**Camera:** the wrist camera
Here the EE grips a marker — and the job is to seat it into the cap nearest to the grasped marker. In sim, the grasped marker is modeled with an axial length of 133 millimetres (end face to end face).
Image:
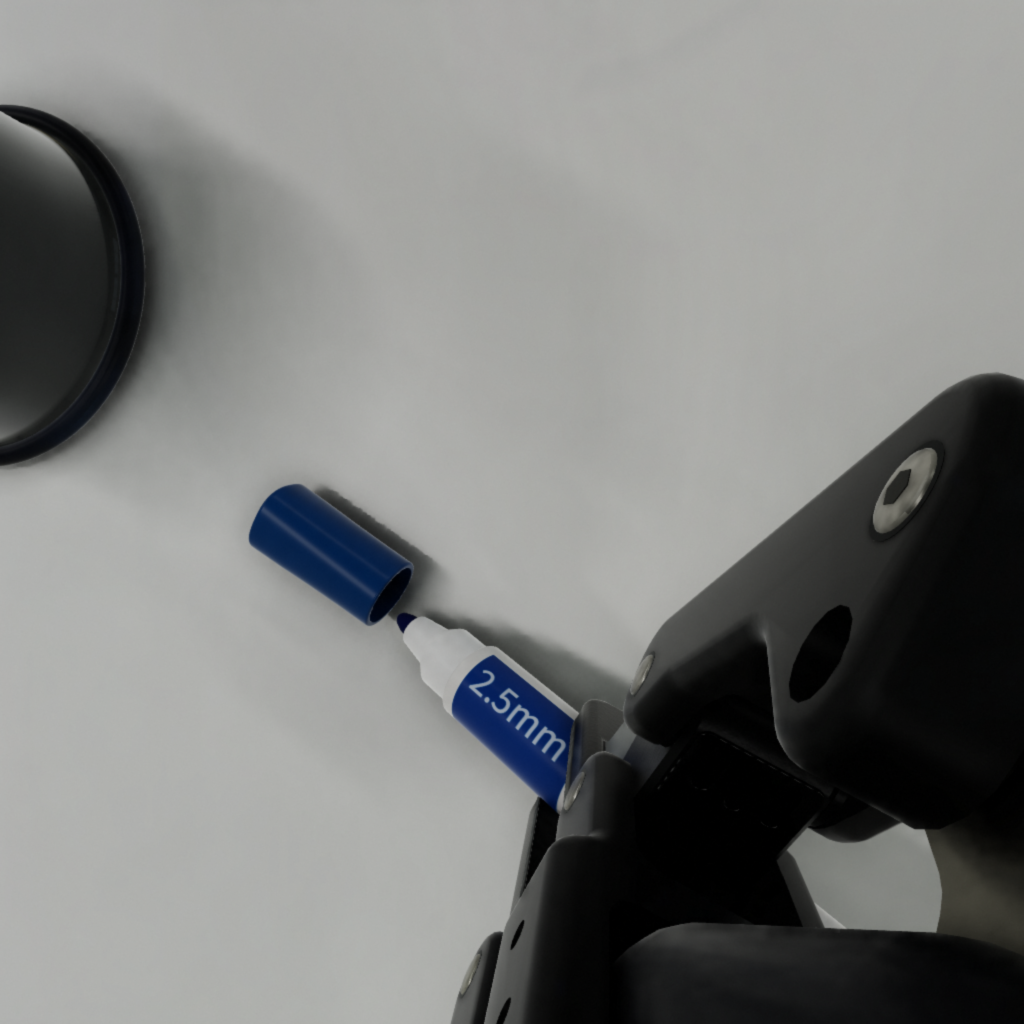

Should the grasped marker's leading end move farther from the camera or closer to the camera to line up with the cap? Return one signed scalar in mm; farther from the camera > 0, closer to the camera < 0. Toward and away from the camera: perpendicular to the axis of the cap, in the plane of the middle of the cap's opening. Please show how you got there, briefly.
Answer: Leading end at [398, 615], cap at [391, 595]
Gap along the axis ≈ 3.7 mm
Pushed straight in, it lands at [385, 606]
Its miss has a component of 1.8 px farther from the camera
Scale that way ≈ 1.25 px/mm
Offset = 1.8 / 1.25 = 1.4 mm
Answer: -1.4
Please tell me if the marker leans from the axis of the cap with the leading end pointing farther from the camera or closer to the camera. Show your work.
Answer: If it were straight, the marker would be seen about 76° from end-on
It's seen about 53° from end-on
Its tail end leans 76 - 53 = 23° closer to the camera, so its leading end points farther from the camera
Answer: Farther
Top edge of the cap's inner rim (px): [410, 568]
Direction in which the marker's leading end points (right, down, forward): [-0.69, -0.44, 0.58]
